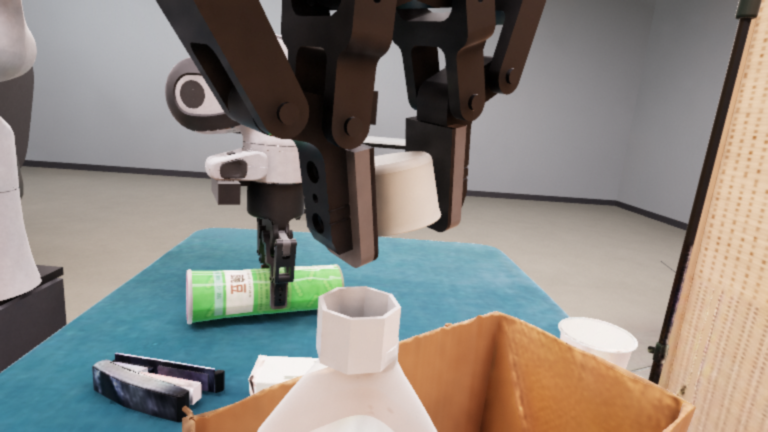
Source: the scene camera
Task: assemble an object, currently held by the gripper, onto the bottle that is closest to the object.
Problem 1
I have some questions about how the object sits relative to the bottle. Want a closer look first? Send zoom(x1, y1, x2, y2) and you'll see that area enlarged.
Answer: zoom(200, 130, 460, 390)
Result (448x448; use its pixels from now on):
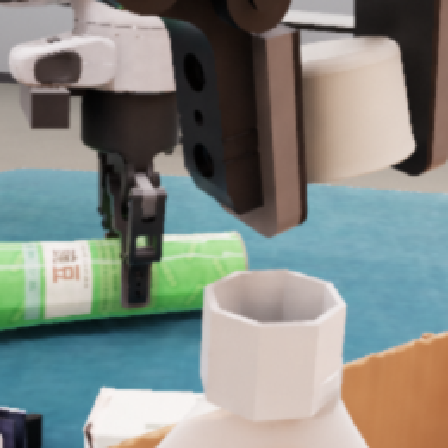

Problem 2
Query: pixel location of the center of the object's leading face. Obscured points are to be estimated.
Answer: [333, 158]

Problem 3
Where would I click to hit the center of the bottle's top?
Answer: [274, 295]

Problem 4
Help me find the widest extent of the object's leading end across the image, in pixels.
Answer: 165 px

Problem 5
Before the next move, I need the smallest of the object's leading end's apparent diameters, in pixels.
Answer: 42 px

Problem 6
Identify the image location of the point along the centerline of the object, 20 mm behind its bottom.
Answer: [316, 57]

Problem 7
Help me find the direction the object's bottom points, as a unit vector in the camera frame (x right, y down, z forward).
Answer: [0.16, 0.96, 0.24]

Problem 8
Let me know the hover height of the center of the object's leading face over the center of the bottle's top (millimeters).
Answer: 23.1 mm

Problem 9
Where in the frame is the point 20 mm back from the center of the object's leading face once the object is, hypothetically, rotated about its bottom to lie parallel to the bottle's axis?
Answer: [342, 56]

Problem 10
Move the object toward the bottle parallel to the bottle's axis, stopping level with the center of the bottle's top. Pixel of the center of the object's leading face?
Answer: [323, 268]

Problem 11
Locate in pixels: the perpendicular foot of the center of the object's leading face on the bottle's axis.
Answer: [283, 173]

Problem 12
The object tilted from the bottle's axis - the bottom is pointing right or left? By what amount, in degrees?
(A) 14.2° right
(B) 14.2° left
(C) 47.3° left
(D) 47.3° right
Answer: A

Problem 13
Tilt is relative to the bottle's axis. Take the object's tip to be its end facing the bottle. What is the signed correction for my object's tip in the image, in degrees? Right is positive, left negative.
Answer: -14.2°

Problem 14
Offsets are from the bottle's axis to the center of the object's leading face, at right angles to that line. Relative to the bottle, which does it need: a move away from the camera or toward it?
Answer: toward

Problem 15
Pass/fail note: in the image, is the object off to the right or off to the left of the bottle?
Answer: Off to the right

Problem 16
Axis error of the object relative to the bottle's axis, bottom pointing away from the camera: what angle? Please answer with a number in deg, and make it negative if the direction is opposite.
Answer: +1.4

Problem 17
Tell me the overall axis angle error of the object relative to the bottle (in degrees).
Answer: 14.3°
